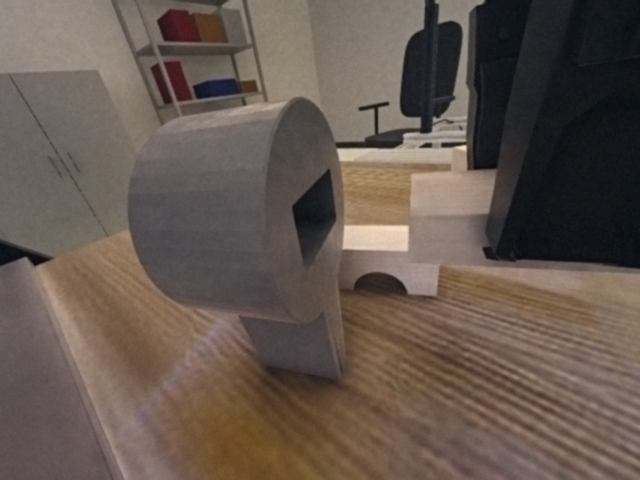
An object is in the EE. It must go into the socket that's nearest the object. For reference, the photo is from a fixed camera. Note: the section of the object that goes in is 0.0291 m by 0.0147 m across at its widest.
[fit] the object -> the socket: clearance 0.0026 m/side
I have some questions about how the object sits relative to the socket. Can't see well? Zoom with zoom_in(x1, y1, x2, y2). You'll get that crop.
zoom_in(210, 80, 530, 400)
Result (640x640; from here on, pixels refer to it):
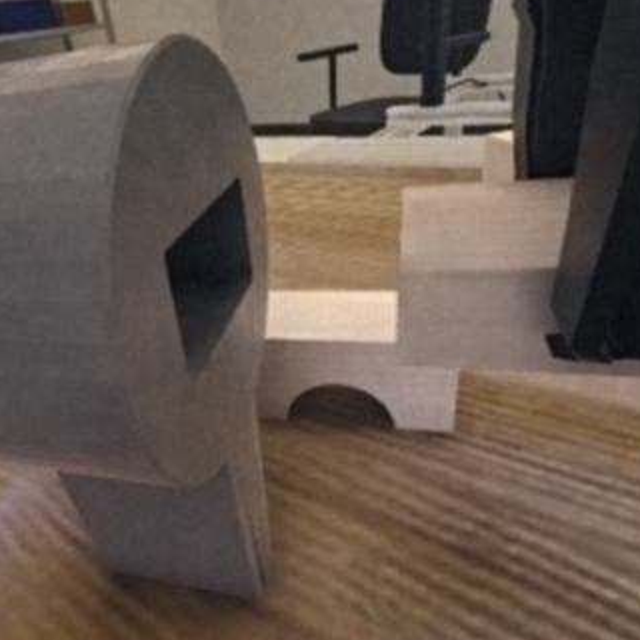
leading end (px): (399, 267)
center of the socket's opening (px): (218, 269)
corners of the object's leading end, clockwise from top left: (401, 186), (400, 267), (396, 367), (397, 268)
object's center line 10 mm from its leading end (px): (474, 267)
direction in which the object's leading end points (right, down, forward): [-0.94, -0.02, 0.33]
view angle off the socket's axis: 71°

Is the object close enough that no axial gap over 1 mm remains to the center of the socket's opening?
no
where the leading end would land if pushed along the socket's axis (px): (228, 269)

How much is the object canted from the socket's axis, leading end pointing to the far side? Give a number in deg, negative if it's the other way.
0

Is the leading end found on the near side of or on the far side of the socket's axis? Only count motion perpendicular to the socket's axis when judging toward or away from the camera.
far side

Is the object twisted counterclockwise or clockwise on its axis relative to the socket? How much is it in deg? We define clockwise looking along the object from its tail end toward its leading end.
3° counterclockwise

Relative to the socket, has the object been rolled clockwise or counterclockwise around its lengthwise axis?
counterclockwise
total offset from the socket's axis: 5 mm
